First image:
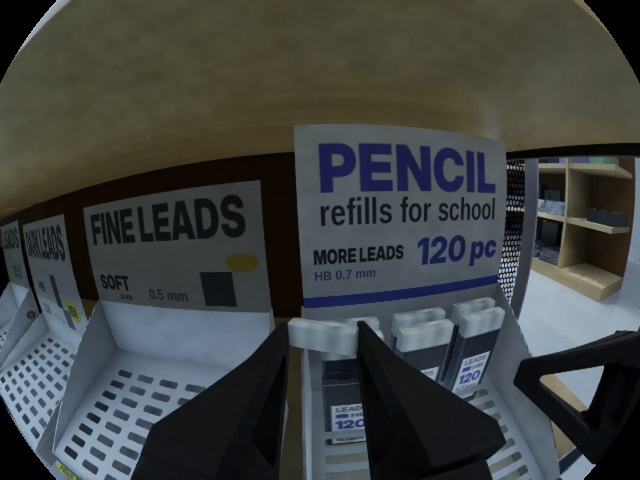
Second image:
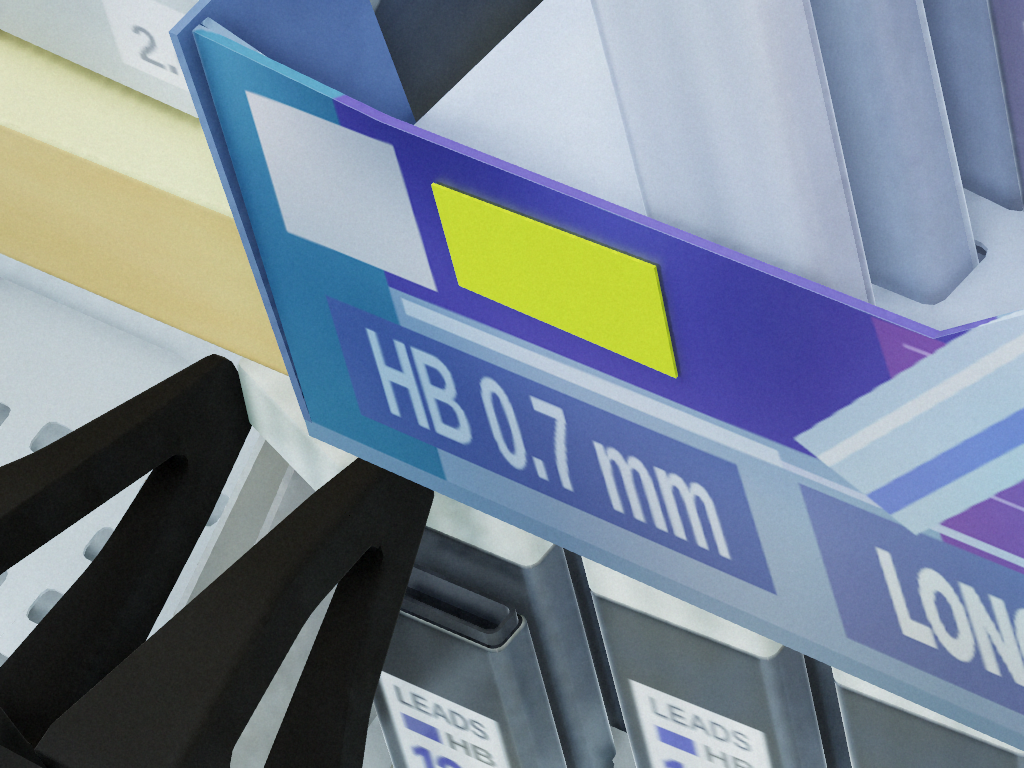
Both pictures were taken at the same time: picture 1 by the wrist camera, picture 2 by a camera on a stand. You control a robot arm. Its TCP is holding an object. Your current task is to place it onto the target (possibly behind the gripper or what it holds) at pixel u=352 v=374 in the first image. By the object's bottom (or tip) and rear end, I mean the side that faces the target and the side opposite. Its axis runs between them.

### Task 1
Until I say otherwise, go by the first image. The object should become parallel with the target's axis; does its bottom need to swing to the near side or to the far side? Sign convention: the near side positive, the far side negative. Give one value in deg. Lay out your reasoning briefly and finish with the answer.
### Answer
If it were straight, the object would be seen about 53° from end-on
It's seen about 57° from end-on
Its rear end leans 57 - 53 = 4° to the far side, so its bottom points to the near side
Answer: -4

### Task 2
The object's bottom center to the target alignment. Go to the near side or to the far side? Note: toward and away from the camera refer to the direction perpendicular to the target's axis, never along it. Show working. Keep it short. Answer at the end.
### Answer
The first image: bottom at [322, 347], target at [352, 374]
The second image: bottom at [322, 463], target at [425, 587]
Let g be the gap along the axis, d the offset away from the first image's camera, and s the offset to the right in the first image
s ≈ -14.5 mm
In the first image it looks 12.5 mm out along the axis: 0.72 g + 0.69 d + 0.05 s = 12.5
In the second image it looks -9.3 mm across the axis (right is positive): 0.81 d + 0.59 s = -9.3
Solving: g = 19.2 mm, d = -0.9 mm
Answer: far side

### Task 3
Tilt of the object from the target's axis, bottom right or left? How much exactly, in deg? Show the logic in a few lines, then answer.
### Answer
Bottom at [322, 347]
10 mm back along its center line: [322, 328]
If it were straight, that would be at [321, 329]
The difference has a component of 0.2 px right
At about 2.25 px/mm, that's 0.2 / 2.25 = 0.1 mm
Its rear end leans asin(0.1 / 10) = 1° that way, so its bottom points left
Answer: 1° left

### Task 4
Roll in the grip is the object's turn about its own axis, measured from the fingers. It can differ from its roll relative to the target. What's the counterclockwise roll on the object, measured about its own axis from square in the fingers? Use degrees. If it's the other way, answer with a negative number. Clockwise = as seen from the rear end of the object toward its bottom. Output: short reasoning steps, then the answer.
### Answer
Across its bottom, its midline runs from [291, 341] to [356, 351]
Square in the fingers, that would run from [288, 347] to [357, 345]
So it's rolled about 19° clockwise
Answer: -19

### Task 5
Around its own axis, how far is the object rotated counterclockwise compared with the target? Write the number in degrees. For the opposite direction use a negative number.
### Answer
-20

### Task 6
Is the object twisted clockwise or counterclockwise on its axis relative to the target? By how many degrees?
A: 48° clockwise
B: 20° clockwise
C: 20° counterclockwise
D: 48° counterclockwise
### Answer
B
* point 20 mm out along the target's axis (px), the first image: [354, 344]
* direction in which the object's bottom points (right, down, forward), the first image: [0.02, 0.99, 0.14]
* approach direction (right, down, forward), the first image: [0.04, 0.98, 0.21]
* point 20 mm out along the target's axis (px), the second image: [398, 493]
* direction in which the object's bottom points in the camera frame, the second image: [0.12, 0.75, 0.65]
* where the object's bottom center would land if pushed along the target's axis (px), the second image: [350, 553]
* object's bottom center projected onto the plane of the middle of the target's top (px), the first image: [323, 376]

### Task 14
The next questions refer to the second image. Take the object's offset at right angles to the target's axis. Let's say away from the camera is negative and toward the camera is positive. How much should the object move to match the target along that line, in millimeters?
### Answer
+11.3 mm

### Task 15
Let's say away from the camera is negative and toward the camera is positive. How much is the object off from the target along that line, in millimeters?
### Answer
-11.3 mm

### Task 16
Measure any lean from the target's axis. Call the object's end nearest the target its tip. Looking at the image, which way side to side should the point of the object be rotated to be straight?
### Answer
Right
